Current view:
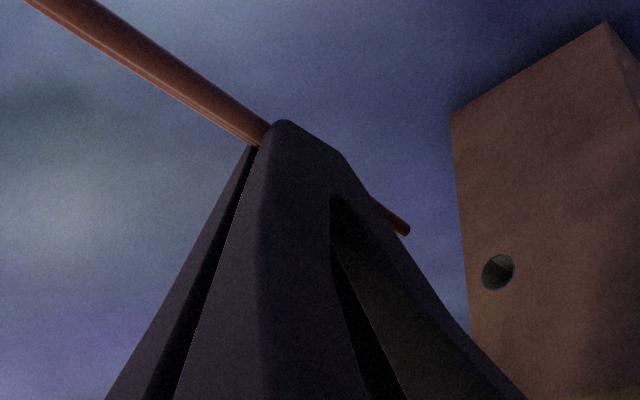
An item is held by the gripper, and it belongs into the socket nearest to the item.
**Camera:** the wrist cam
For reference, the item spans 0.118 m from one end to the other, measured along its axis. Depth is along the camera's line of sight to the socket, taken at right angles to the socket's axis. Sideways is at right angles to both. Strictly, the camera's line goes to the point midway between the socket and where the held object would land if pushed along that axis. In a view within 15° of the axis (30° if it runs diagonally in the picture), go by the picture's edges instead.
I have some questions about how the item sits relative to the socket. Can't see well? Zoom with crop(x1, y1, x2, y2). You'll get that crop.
crop(340, 140, 570, 370)
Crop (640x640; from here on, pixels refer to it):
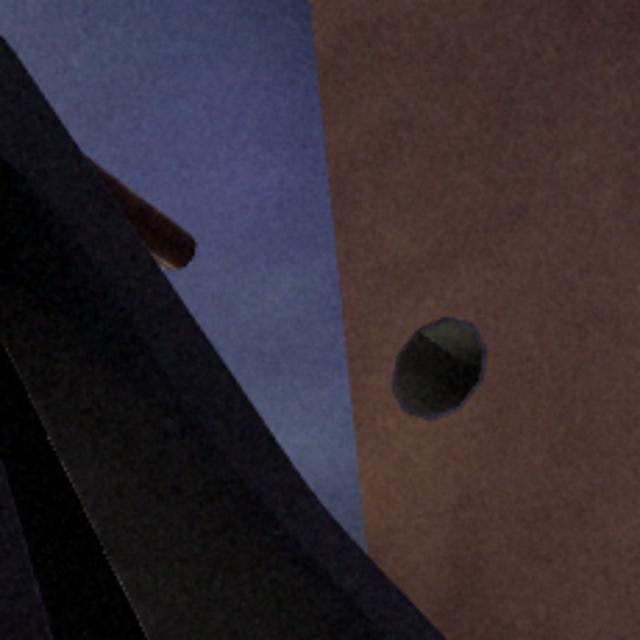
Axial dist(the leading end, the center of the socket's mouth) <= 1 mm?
No
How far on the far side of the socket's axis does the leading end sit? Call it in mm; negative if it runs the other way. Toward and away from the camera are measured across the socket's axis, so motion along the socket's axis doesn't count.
0.2
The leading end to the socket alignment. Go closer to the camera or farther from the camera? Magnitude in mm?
0.2 mm closer
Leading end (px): (179, 252)
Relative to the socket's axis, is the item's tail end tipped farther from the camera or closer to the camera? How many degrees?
3° closer
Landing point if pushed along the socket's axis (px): (408, 407)
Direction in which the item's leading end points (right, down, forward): [0.69, 0.44, 0.57]
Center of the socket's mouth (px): (438, 368)
